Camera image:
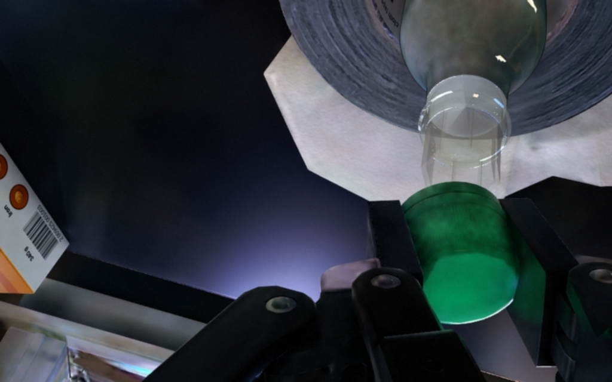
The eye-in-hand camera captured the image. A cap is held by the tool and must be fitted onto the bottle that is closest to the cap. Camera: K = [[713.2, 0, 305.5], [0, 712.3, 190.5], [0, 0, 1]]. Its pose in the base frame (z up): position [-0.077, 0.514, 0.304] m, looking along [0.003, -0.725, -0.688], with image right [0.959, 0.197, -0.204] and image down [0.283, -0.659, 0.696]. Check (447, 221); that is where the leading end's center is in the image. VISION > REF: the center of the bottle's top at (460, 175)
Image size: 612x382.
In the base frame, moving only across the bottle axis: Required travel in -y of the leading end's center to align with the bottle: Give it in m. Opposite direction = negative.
0.0073

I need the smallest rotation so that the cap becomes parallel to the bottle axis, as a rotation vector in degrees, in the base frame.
[6, -11, 0]

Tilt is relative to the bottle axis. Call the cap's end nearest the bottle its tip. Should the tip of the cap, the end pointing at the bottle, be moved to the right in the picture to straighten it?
Yes

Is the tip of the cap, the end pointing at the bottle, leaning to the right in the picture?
No

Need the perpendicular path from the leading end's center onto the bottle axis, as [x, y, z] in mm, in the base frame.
[4.2, -7.3, 0.0]

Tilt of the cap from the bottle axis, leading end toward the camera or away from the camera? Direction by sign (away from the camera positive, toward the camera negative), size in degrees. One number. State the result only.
2

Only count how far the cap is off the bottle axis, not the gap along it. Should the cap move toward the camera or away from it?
away

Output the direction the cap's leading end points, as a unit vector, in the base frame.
[-0.19, -0.10, -0.98]
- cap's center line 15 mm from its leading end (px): (458, 269)
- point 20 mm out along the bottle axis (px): (455, 231)
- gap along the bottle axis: 0.0246 m
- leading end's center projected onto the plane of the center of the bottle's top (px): (454, 152)
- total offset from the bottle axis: 0.0084 m
